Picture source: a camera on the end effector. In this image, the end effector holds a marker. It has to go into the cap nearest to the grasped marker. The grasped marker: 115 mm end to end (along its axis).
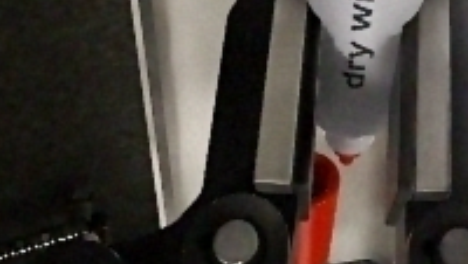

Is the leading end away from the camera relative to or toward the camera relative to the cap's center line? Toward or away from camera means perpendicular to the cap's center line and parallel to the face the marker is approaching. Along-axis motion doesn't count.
Toward
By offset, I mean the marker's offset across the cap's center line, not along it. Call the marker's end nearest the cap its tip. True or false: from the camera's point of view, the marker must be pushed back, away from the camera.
True
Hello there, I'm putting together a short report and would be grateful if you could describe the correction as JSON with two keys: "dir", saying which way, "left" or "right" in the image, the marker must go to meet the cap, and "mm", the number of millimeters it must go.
{"dir": "left", "mm": 8.9}
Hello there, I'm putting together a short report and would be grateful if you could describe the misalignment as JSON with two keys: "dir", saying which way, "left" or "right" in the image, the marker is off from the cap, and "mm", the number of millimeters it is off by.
{"dir": "right", "mm": 8.9}
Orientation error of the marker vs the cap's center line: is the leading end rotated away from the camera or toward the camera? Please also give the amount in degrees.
Away, 12°
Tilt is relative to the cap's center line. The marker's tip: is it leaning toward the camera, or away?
away
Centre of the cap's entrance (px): (304, 176)
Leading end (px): (345, 163)
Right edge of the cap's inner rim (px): (330, 177)
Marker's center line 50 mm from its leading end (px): (362, 12)
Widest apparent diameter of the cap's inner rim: 53 px
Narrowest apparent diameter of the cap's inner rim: 42 px
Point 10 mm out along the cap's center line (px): (304, 145)
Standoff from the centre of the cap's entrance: 7.1 mm
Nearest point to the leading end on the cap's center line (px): (304, 155)
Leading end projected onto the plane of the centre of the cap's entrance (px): (344, 185)
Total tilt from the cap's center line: 12°
